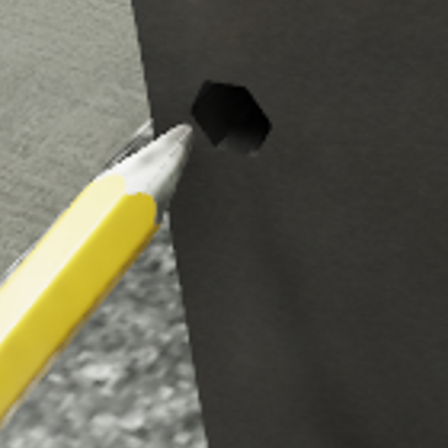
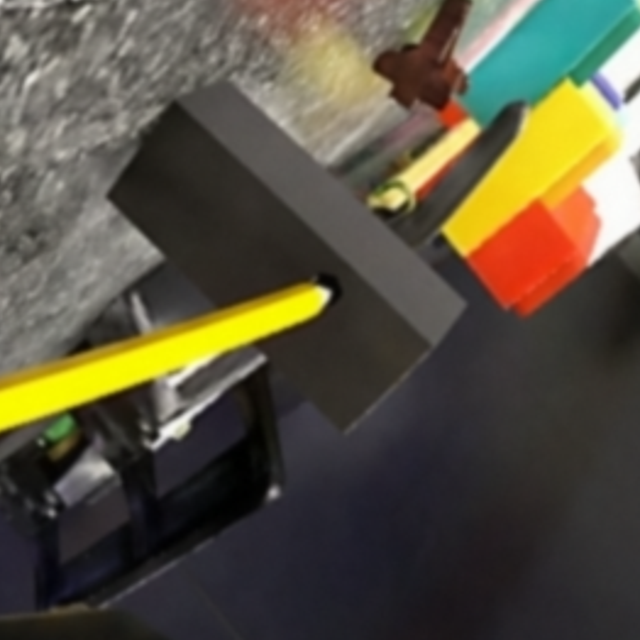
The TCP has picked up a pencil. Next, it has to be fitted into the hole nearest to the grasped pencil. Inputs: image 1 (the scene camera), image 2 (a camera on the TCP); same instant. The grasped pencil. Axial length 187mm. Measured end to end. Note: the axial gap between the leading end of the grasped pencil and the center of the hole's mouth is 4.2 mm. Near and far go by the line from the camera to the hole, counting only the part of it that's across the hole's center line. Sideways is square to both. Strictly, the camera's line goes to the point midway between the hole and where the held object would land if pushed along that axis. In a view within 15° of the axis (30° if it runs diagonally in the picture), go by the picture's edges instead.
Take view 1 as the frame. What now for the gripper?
Swing the pencil's rear end 10.2° toward the camera, pivoting on its leading end. Move the pencil 2 mm right. Then push it straight in.
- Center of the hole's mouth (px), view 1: (230, 118)
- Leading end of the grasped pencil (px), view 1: (189, 129)
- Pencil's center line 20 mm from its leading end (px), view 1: (64, 281)
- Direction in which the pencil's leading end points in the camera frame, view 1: [0.50, -0.68, 0.53]
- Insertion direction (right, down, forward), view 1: [0.44, -0.59, 0.67]
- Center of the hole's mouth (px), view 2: (326, 289)
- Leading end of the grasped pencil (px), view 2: (328, 292)
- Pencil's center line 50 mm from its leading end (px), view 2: (220, 331)
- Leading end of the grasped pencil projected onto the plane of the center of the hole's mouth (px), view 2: (334, 286)
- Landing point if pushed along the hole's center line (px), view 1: (210, 105)

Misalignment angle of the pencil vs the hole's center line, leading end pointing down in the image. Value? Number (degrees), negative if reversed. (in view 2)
9.3

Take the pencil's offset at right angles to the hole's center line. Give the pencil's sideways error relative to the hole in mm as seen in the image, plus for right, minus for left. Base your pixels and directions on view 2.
+2 mm

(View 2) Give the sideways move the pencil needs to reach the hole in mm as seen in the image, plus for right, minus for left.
-2 mm
